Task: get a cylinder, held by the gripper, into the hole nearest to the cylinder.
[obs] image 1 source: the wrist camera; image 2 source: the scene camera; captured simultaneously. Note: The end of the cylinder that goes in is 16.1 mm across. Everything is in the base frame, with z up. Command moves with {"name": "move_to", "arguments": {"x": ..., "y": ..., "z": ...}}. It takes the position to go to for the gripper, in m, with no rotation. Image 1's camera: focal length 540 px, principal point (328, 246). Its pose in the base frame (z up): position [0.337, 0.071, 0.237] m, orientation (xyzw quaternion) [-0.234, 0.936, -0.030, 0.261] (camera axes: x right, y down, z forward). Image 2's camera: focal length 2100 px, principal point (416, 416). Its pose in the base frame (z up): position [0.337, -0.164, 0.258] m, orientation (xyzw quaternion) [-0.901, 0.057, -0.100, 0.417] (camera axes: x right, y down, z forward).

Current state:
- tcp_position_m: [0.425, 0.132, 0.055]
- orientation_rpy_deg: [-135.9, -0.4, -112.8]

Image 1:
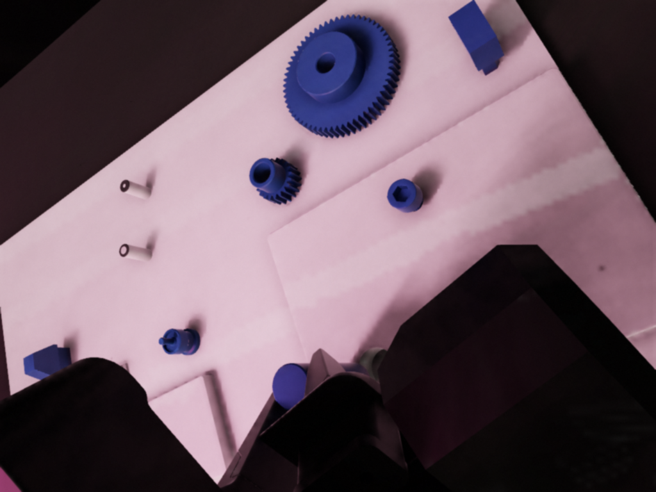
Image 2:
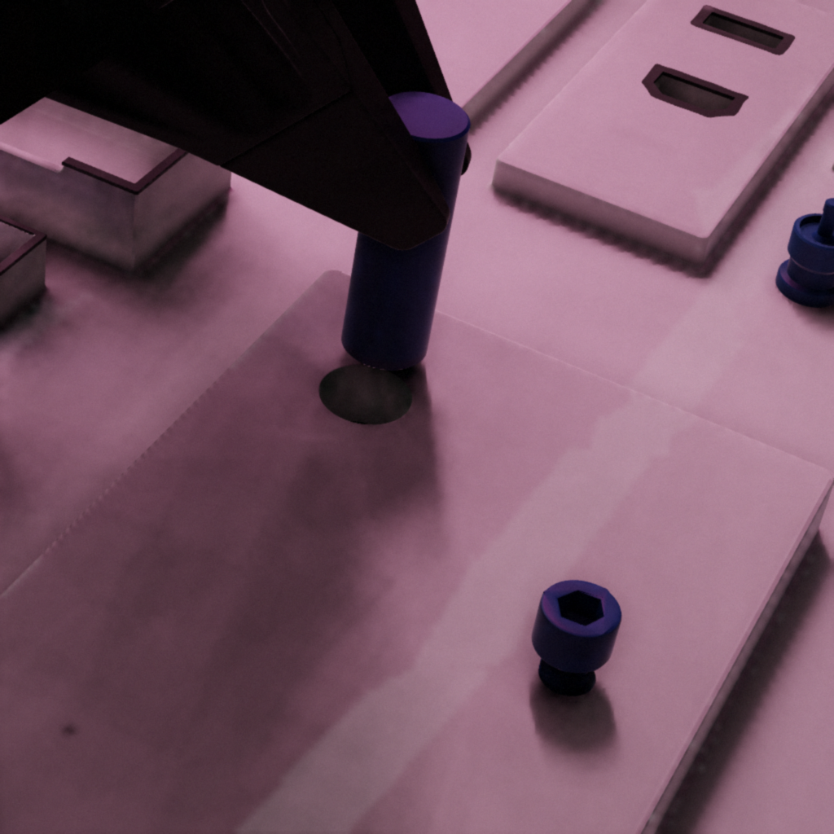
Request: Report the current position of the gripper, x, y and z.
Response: [0.425, 0.132, 0.055]
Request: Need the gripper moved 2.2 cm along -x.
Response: {"name": "move_to", "arguments": {"x": 0.403, "y": 0.132, "z": 0.055}}
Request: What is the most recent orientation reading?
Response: [-135.9, -0.4, -112.8]
